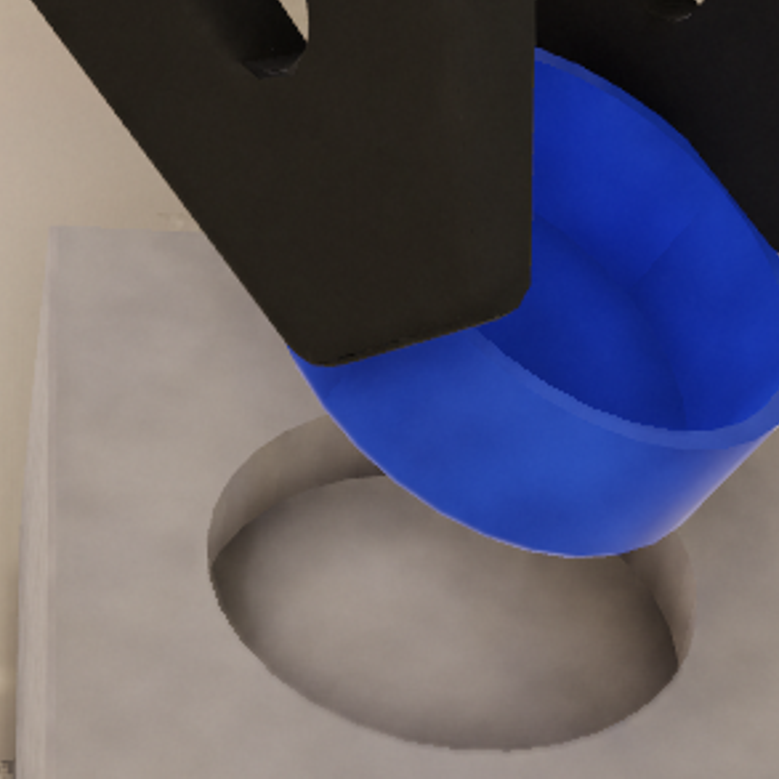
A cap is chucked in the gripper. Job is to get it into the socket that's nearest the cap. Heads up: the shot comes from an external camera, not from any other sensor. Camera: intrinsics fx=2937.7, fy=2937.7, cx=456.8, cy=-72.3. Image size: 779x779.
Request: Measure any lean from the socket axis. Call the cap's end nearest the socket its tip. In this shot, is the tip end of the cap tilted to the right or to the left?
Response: It's tilted to the left.
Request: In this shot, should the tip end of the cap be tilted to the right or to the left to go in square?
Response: It should be tilted to the right.
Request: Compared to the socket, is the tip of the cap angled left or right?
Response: Left.
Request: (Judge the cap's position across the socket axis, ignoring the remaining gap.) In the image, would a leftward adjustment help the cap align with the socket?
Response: No
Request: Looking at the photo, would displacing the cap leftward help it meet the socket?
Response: No
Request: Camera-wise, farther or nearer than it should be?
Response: Nearer
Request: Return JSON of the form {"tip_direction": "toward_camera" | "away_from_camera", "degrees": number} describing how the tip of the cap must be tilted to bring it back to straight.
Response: {"tip_direction": "toward_camera", "degrees": 2}
